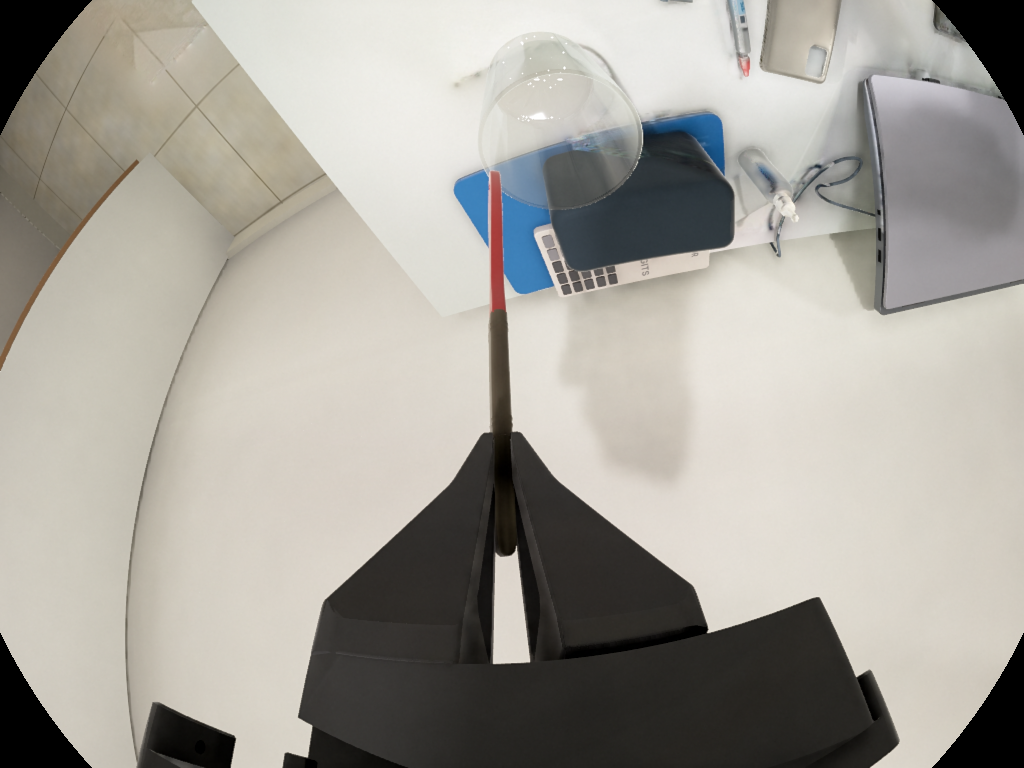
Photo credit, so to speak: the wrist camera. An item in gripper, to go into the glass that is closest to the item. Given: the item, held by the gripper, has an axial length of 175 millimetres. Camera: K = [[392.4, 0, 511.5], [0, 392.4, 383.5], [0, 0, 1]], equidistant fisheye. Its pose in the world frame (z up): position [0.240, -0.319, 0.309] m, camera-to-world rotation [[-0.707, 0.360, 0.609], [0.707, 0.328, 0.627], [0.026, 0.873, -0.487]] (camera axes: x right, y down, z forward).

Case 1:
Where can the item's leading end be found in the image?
(494, 172)
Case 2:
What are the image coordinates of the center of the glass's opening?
(562, 146)
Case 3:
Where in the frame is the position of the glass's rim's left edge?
(483, 154)
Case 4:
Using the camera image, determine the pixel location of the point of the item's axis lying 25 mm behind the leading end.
(494, 199)
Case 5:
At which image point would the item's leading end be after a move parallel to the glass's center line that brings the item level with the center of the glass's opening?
(494, 171)
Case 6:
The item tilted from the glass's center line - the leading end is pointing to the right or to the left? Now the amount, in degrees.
0.5° left
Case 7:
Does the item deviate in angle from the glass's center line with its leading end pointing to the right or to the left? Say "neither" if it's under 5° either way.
neither
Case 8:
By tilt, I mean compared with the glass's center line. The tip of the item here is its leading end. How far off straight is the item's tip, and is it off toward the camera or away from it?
2.4°, toward the camera
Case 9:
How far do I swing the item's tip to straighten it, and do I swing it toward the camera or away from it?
2.4°, away from the camera
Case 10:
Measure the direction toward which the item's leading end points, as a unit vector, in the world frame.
[-0.02, -0.04, -1.00]
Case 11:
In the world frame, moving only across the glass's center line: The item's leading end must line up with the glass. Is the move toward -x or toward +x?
-x
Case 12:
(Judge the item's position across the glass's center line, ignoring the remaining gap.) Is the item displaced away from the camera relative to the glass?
Yes
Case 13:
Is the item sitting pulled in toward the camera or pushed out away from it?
Pushed out away from the camera, 10.9 mm.
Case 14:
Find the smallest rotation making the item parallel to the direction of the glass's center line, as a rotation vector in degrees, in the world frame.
[2, -1, 0]
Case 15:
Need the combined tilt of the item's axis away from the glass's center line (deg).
2.4
